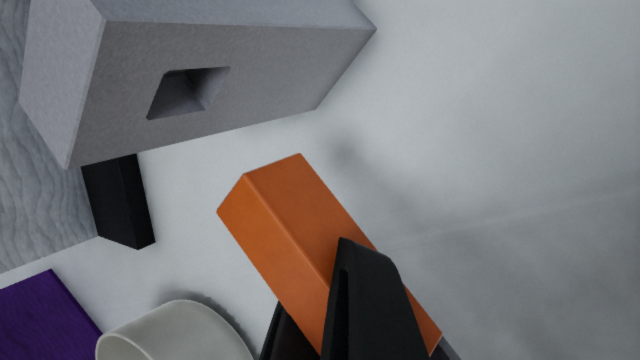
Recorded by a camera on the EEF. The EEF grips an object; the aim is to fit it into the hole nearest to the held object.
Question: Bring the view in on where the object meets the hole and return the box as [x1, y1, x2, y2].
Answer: [10, 0, 350, 340]
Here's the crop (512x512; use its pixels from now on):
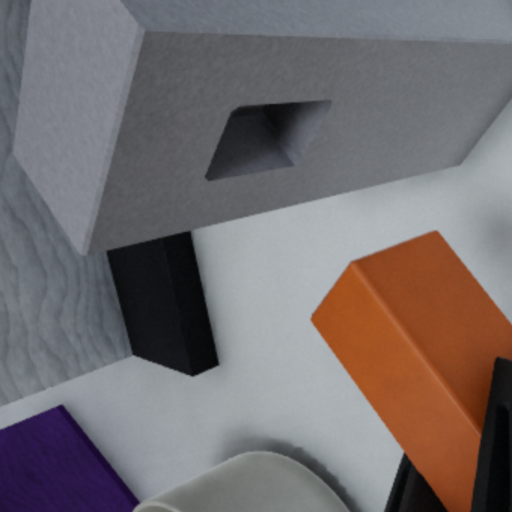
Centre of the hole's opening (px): [270, 139]
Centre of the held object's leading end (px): [373, 271]
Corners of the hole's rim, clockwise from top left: [233, 106], [334, 99], [299, 165], [202, 182]
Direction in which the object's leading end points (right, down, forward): [-0.61, -0.77, 0.17]
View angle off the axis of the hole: 59 deg
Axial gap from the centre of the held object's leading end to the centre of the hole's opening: 31 mm
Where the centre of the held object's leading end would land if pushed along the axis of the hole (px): [263, 130]

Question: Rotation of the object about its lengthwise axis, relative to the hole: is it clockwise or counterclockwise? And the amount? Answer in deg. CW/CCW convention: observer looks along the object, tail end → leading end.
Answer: Counterclockwise, 1 deg

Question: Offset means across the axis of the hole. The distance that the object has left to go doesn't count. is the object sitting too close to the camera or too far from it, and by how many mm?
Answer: too close to the camera, 4 mm

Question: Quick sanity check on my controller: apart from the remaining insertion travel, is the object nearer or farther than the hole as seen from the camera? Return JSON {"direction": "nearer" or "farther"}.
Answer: {"direction": "nearer"}

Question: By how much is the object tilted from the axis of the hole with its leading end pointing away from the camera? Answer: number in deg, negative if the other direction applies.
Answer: -1
